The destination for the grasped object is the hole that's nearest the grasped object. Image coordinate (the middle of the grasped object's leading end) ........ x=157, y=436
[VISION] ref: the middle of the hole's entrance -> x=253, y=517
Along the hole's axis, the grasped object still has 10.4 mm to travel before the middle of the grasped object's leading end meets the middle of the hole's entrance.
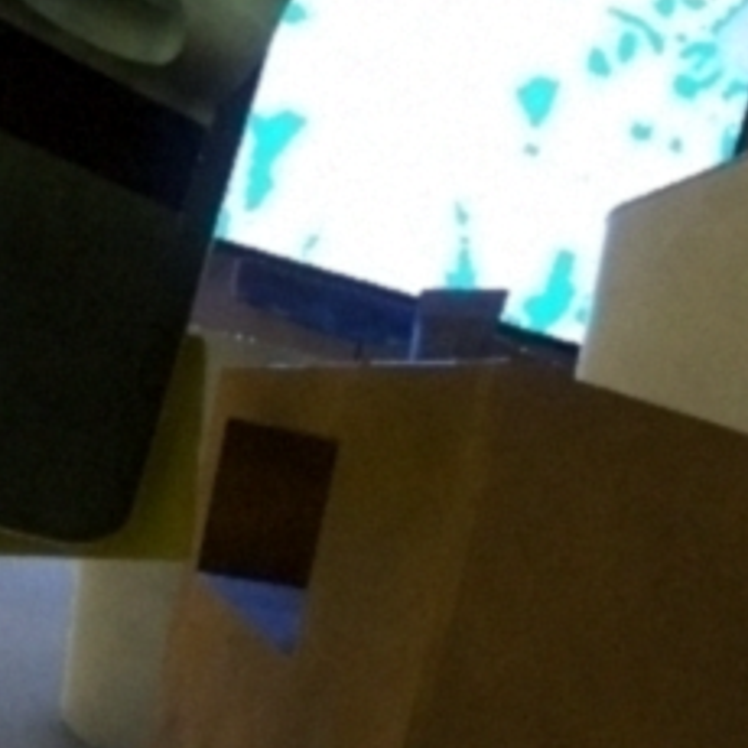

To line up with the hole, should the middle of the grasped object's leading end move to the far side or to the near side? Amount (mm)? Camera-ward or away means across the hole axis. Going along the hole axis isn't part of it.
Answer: far side, 1.5 mm
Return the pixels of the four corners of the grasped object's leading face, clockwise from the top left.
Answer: x=131, y=345, x=211, y=335, x=193, y=564, x=121, y=501
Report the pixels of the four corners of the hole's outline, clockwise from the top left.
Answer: x=227, y=416, x=341, y=436, x=291, y=660, x=195, y=571
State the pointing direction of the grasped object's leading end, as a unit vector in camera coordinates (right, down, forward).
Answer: [0.90, 0.02, 0.44]
